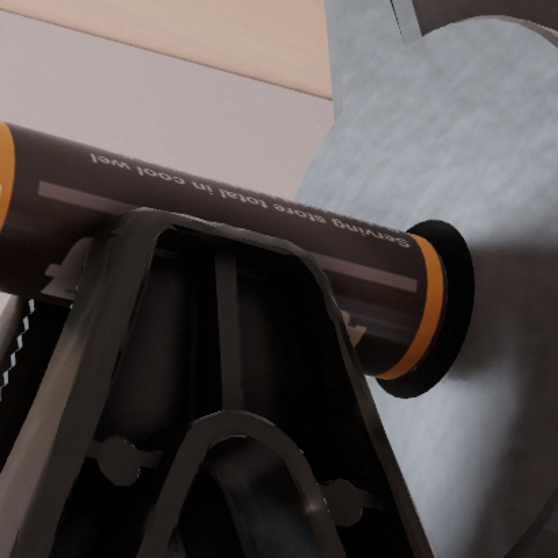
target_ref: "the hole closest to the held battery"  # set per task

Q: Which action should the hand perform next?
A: Move the held battery 3.2 mm farther from the camera. Then slide it straight in.
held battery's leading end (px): (408, 309)
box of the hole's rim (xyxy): [365, 219, 474, 398]
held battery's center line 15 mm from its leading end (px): (224, 262)
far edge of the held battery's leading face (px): (369, 299)
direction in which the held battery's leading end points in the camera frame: [0.81, 0.24, 0.54]
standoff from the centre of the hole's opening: 2.9 mm
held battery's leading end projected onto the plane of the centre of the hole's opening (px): (442, 317)
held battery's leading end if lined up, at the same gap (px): (384, 300)
